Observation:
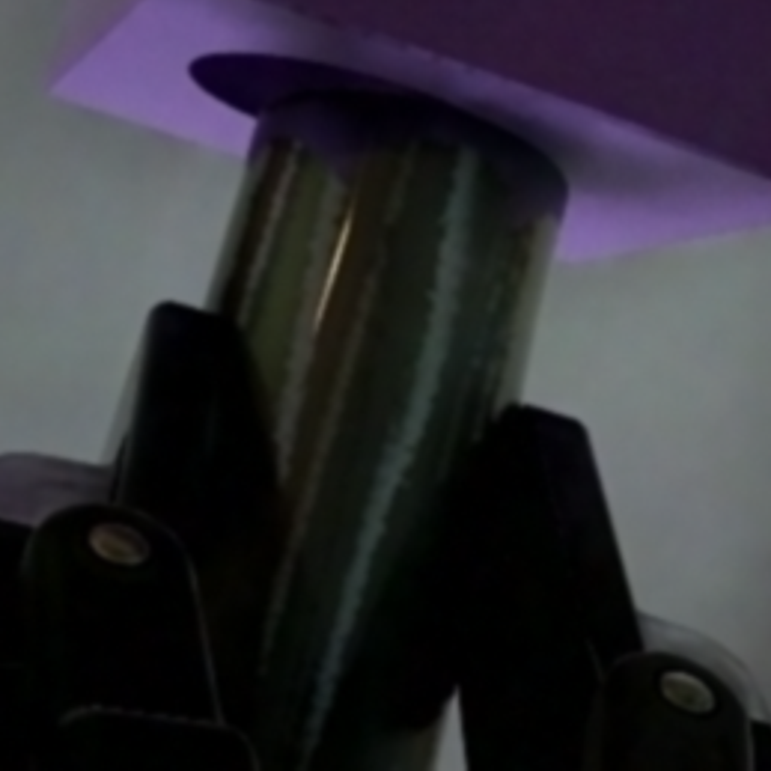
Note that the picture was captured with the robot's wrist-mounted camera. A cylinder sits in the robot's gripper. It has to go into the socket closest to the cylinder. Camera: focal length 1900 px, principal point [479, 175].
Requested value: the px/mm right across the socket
9.8

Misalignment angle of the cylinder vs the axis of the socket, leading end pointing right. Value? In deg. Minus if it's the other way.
0.3

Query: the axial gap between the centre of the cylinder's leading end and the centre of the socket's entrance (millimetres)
2.7 mm

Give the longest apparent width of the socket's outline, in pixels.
336 px

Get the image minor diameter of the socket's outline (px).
78 px

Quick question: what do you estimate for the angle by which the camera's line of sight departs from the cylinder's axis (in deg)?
69.9 deg

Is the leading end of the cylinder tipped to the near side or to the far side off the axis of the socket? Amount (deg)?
Far side, 7.3 deg

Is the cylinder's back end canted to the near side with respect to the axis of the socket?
Yes

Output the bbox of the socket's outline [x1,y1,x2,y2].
[188, 52, 513, 167]

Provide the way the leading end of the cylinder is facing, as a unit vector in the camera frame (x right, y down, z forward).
[0.23, -0.91, 0.34]

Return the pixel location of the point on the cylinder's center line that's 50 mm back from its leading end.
[285, 645]

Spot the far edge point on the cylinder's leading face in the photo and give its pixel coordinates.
[398, 203]

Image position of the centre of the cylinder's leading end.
[414, 155]

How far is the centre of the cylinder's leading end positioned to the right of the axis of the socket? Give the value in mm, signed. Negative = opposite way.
7.3

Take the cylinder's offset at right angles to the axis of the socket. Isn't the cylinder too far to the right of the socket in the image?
Yes

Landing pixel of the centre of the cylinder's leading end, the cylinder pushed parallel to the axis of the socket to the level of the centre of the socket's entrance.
[420, 130]

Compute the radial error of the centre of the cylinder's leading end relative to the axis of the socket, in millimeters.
7.3 mm

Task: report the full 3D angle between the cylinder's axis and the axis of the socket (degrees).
7.3 deg
